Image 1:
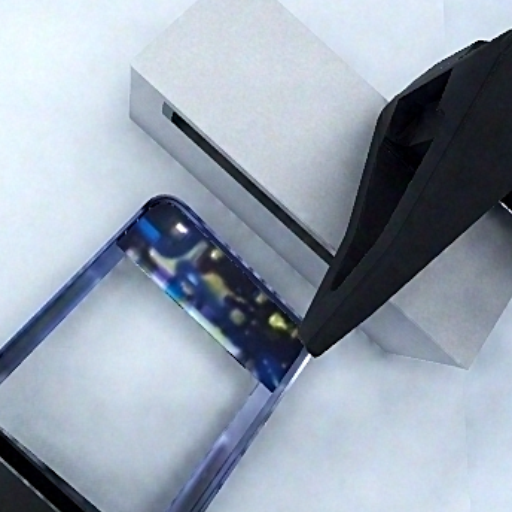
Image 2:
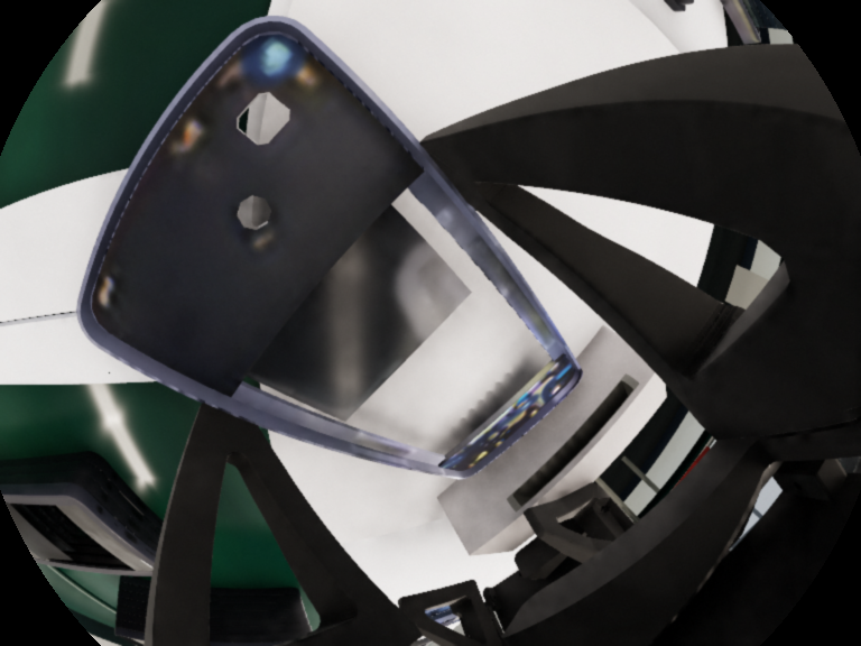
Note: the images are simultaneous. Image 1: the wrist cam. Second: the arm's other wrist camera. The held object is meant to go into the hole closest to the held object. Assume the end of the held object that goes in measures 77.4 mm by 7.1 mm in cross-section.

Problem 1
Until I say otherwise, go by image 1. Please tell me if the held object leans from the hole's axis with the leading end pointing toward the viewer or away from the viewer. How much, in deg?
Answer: Away, 5°

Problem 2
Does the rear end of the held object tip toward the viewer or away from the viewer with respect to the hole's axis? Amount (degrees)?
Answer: Toward, 5°

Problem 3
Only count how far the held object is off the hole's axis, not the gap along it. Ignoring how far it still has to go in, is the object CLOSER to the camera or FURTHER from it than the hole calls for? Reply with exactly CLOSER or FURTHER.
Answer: FURTHER

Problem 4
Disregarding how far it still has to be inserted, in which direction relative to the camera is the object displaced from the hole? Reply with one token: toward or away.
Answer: away

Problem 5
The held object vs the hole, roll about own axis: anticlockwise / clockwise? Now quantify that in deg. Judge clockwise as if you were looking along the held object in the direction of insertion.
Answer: Clockwise, 5°

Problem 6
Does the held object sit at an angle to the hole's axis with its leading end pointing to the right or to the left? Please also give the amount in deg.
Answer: 0°

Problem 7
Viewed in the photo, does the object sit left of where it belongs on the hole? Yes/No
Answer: No
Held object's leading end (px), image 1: (242, 262)
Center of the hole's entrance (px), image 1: (264, 199)
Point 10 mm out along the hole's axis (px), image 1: (244, 222)
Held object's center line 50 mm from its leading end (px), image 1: (144, 380)
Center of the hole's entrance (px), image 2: (574, 445)
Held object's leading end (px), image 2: (523, 427)
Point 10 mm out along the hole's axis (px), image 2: (568, 441)
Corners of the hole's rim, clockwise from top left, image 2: (621, 379), (634, 389), (521, 506), (512, 494)
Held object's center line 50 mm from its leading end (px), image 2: (471, 398)
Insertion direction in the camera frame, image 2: [0.64, 0.50, 0.58]
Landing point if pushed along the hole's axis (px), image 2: (535, 435)
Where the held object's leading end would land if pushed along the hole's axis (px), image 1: (269, 231)

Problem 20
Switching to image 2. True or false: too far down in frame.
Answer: False

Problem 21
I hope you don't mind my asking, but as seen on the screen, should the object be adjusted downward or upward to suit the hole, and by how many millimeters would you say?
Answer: Downward, 12 mm
